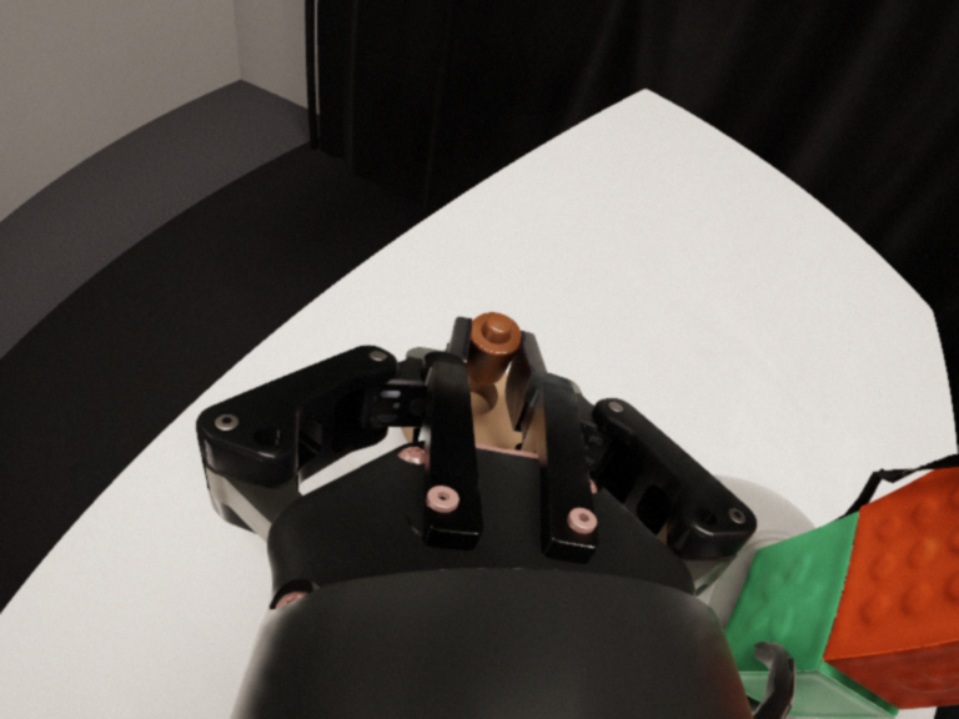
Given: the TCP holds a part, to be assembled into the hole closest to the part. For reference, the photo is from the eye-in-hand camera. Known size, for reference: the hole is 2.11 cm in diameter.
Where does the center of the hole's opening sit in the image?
(475, 393)

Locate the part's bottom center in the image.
(484, 367)

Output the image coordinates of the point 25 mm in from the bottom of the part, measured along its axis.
(496, 330)

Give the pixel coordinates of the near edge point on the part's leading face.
(478, 384)

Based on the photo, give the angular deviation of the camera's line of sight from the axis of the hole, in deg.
29°

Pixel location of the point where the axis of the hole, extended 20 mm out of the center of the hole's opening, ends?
(483, 371)

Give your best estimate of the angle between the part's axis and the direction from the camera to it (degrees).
34°

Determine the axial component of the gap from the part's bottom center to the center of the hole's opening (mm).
23 mm

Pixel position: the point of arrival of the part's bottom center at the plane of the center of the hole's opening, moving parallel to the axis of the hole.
(475, 393)

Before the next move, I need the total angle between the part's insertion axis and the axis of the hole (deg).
1°
